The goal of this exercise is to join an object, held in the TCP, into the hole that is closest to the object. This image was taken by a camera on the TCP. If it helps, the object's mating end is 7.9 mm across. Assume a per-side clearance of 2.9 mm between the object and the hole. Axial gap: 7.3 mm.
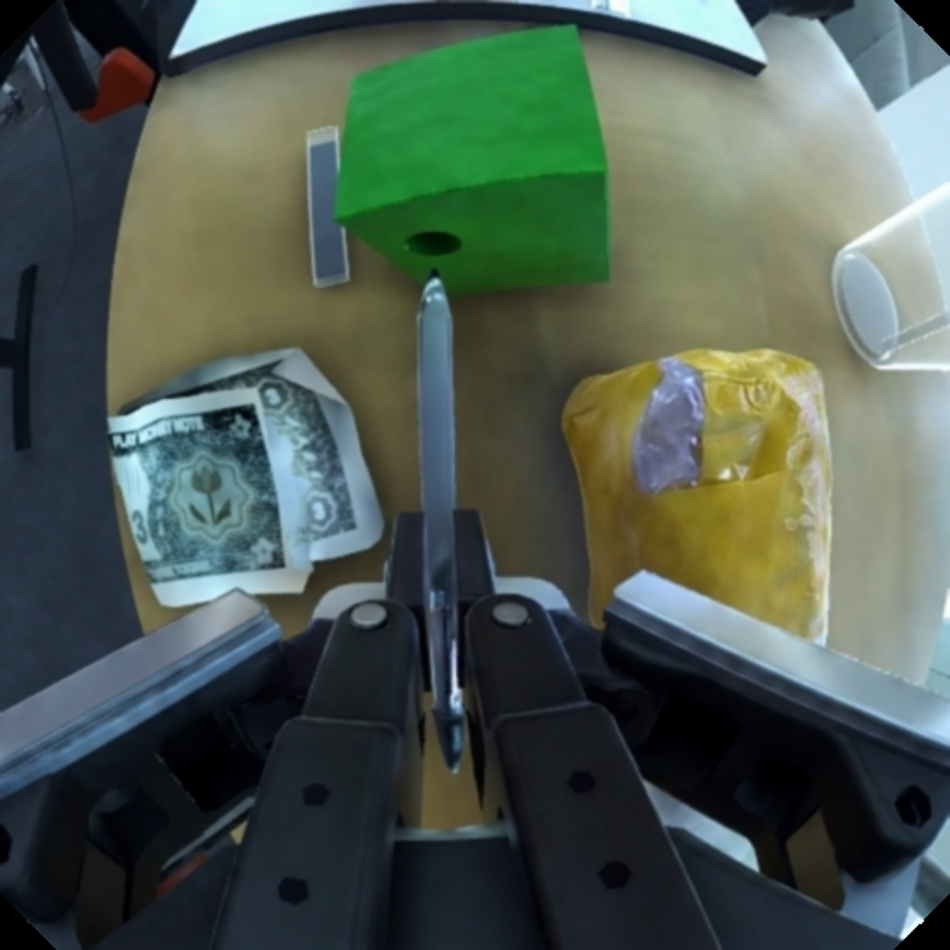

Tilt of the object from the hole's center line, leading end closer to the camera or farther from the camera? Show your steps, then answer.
If it were straight, the object would be seen about 67° from end-on
It's seen about 74° from end-on
Its back end leans 74 - 67 = 7° farther from the camera, so its leading end points closer to the camera
Answer: closer

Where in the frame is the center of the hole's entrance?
x=432, y=244

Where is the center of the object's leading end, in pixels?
x=434, y=269

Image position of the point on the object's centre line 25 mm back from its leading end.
x=436, y=376

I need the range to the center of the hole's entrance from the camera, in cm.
10.8 cm

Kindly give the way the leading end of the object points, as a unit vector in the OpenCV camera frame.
[-0.02, -0.98, -0.19]

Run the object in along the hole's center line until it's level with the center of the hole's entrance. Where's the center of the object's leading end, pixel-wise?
x=434, y=241
